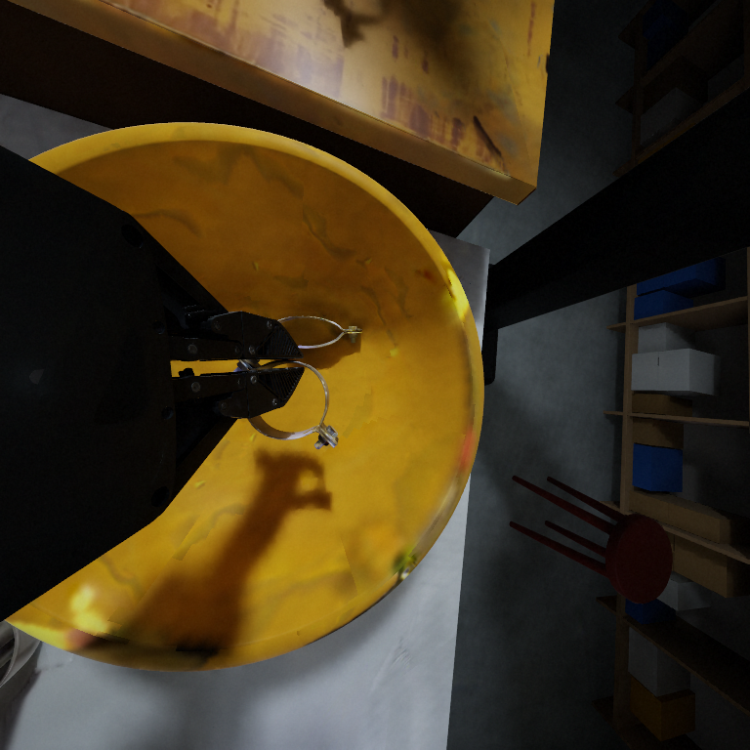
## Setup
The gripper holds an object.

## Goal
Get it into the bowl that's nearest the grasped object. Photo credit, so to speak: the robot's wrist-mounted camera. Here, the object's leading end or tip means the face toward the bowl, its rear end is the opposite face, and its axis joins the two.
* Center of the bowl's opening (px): [267, 382]
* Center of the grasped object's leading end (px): [292, 397]
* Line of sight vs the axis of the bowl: 10°
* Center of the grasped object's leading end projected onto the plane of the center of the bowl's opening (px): [293, 397]
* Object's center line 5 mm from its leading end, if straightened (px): [292, 397]
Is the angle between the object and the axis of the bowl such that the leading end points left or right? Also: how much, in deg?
Right, 8°
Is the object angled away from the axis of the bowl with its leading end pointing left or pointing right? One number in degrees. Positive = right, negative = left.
8
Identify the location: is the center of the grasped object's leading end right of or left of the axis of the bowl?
Right
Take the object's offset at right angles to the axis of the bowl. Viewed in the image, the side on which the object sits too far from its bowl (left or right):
Right
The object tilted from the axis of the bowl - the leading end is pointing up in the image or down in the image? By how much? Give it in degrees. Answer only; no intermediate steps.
Up, 3°
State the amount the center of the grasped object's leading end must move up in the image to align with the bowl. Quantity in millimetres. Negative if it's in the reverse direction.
13.2
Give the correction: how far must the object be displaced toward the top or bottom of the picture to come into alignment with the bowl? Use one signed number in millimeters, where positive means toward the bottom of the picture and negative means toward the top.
-13.2 mm
